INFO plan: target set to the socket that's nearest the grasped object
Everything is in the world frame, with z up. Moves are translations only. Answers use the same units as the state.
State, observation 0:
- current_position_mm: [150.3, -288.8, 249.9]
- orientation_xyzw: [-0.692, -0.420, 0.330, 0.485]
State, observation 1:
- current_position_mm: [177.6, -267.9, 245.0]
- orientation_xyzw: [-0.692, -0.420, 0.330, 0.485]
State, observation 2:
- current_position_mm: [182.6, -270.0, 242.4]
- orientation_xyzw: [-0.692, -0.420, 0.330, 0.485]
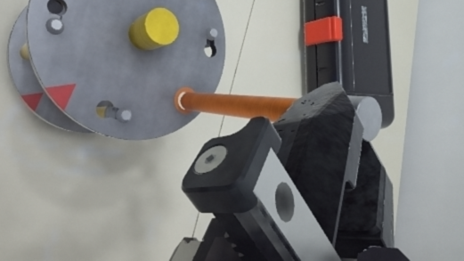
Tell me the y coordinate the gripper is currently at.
-270.0 mm

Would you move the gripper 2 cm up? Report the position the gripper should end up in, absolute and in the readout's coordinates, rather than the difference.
[182.6, -270.0, 262.4]
